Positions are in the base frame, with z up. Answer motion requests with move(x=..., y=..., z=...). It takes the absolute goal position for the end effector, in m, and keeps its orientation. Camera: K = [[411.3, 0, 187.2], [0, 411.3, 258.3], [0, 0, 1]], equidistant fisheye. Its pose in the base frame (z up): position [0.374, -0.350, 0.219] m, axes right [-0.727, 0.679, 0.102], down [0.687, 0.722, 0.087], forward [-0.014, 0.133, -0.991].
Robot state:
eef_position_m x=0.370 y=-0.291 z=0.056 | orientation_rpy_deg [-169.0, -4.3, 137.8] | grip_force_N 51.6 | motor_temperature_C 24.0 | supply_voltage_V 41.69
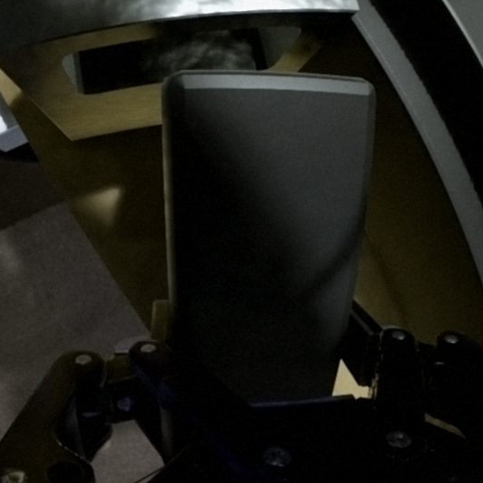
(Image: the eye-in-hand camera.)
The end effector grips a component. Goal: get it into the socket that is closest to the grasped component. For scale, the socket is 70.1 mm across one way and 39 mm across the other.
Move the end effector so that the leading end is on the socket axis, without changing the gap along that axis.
move(x=0.391, y=-0.305, z=0.053)
